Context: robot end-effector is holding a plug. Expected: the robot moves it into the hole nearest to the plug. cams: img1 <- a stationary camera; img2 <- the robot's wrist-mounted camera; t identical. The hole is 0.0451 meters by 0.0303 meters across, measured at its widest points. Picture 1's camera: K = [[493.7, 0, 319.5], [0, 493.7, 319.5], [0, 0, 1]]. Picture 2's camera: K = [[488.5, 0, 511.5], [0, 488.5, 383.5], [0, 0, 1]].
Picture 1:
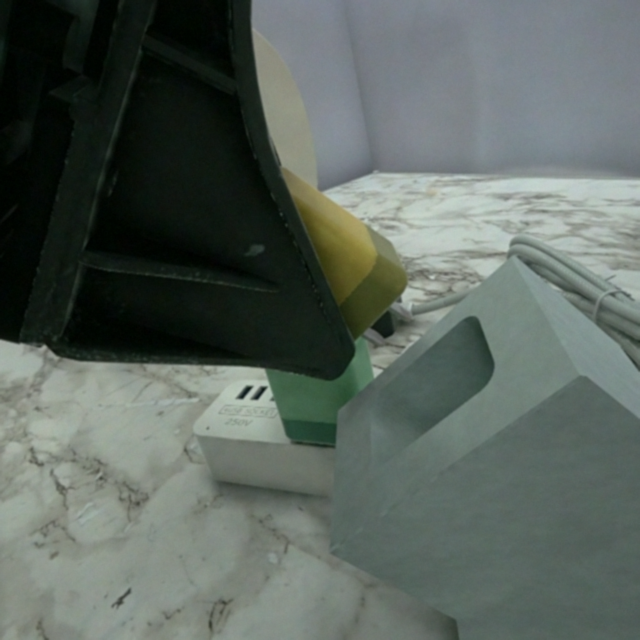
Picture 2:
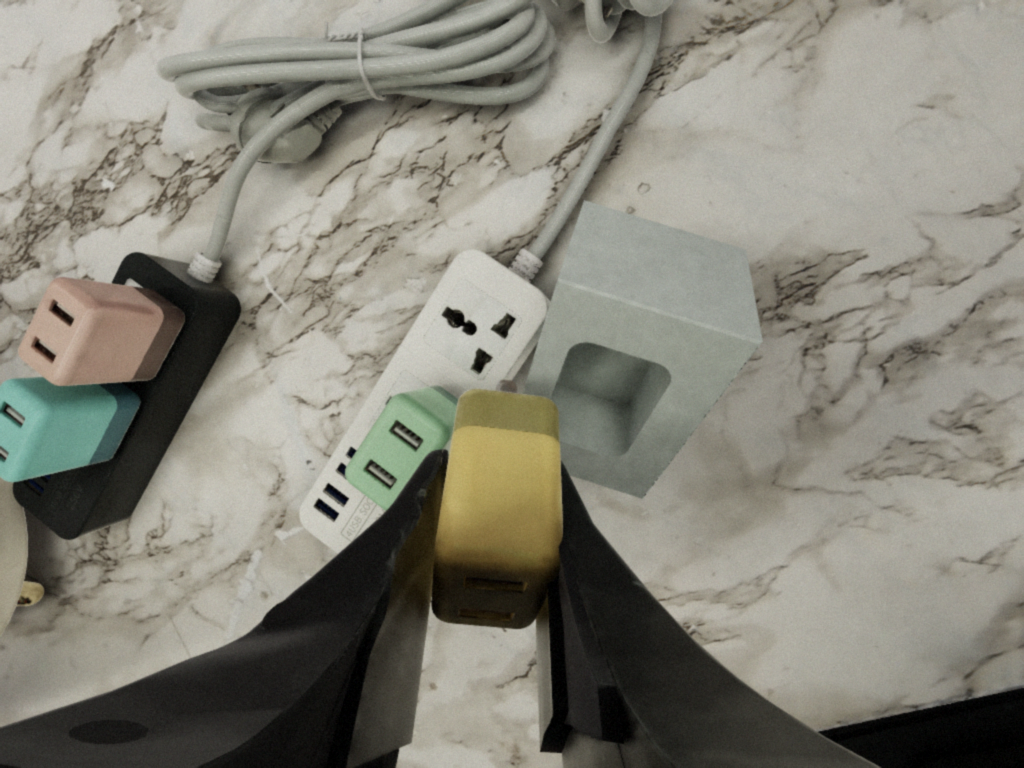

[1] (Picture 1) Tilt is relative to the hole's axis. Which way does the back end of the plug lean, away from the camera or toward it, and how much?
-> Toward the camera, 10.9 degrees.
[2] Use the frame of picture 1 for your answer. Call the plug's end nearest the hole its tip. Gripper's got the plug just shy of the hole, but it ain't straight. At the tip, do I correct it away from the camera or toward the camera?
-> Toward
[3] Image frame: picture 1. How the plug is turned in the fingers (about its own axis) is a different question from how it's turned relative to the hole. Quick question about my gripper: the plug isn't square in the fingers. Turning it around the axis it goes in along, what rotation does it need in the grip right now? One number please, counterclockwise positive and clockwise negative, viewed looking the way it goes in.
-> 5.9°
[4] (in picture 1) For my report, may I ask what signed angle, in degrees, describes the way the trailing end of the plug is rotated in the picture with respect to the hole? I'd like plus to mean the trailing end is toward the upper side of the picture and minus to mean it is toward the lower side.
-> -4.6°
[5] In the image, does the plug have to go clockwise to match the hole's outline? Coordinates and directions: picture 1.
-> Yes.
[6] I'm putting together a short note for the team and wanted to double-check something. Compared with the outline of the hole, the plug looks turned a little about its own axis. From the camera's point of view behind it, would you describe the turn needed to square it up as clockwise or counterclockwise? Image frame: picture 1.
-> Clockwise
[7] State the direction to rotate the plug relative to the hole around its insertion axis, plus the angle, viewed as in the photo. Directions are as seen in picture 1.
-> clockwise, 2.8°
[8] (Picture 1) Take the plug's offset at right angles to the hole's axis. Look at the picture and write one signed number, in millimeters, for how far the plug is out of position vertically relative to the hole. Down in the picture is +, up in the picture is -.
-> -9.8 mm
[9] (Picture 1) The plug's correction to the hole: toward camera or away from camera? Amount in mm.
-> Toward camera, 27.7 mm.
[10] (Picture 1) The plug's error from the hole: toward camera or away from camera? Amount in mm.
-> Away from camera, 27.7 mm.
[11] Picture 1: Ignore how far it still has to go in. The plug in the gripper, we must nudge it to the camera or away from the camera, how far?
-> To the camera, 27.7 mm.
